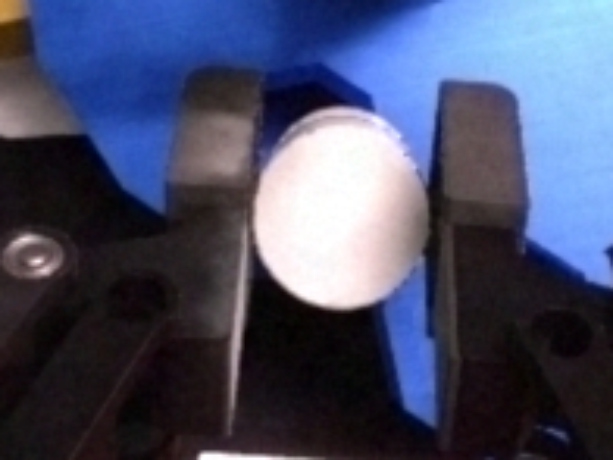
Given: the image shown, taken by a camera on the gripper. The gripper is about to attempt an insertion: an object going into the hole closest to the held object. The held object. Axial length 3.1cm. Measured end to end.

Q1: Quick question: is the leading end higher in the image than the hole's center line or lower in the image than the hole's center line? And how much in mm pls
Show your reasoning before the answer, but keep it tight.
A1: Leading end at (341, 182), hole at (305, 142)
Gap along the axis ≈ 2.5 mm
Pushed straight in, it lands at (340, 183)
Its miss has a component of 41.1 px down in the image
Scale that way ≈ 8.3 px/mm
Offset = 41.1 / 8.3 = 5.0 mm
Final answer: 5.0 mm lower
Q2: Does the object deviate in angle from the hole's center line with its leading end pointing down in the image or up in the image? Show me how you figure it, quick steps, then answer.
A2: Leading end at (341, 182)
30 mm back along its center line: (341, 215)
If it were straight, that would be at (357, 164)
The difference has a component of 50.8 px down in the image
At about 10.13 px/mm, that's 50.8 / 10.13 = 5.0 mm
Its tail end leans asin(5.0 / 30) = 10° that way, so its leading end points up in the image
Final answer: Up
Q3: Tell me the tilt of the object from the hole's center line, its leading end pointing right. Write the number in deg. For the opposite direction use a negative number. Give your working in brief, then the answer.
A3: Leading end at (341, 182)
30 mm back along its center line: (341, 215)
If it were straight, that would be at (357, 164)
The difference has a component of 15.4 px left
At about 9.93 px/mm, that's 15.4 / 9.93 = 1.6 mm
Its tail end leans asin(1.6 / 30) = 3° that way, so its leading end points right
Final answer: 3
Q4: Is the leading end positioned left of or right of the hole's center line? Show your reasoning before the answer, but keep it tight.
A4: Leading end at (341, 182), hole at (305, 142)
Gap along the axis ≈ 2.5 mm
Pushed straight in, it lands at (340, 183)
Its miss has a component of 35.5 px right
Scale that way ≈ 8.18 px/mm
Offset = 35.5 / 8.18 = 4.3 mm
Final answer: Right
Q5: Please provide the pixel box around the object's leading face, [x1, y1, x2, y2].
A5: [267, 106, 416, 258]
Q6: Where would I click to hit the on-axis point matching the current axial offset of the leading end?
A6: (305, 140)
